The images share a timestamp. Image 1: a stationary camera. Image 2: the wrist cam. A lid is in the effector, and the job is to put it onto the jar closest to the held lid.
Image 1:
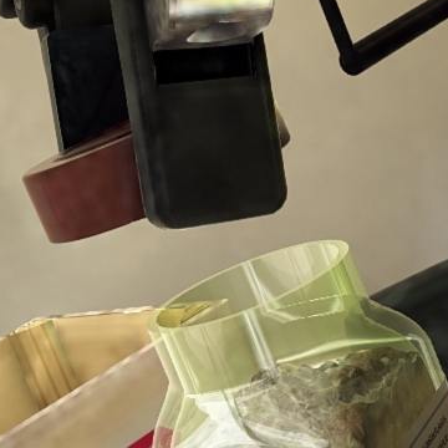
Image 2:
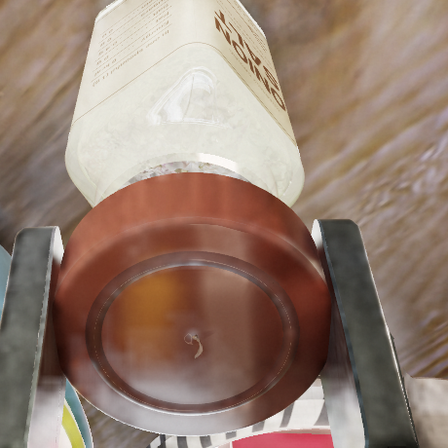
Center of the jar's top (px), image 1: (246, 284)
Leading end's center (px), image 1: (169, 188)
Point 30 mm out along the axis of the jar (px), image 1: (182, 127)
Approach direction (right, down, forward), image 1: [0.38, 0.92, 0.11]
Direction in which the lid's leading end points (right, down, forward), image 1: [0.39, 0.91, 0.12]
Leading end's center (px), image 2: (190, 283)
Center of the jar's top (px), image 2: (187, 233)
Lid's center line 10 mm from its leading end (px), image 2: (191, 326)
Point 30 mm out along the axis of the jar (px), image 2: (191, 350)
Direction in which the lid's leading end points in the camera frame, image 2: [0.01, -0.43, 0.90]
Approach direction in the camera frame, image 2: [0.01, -0.45, 0.90]
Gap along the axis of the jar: 21 mm
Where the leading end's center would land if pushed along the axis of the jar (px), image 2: (187, 208)
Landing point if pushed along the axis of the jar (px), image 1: (215, 299)
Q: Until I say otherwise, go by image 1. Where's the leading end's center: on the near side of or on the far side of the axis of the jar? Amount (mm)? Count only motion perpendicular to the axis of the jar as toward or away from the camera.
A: Near side, 2 mm
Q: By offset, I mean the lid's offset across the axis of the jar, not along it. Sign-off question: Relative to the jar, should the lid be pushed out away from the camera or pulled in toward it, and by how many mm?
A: Out away from the camera, 2 mm
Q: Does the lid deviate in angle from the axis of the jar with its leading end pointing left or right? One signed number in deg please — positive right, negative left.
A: 1
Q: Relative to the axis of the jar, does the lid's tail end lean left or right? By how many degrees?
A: Left, 1°
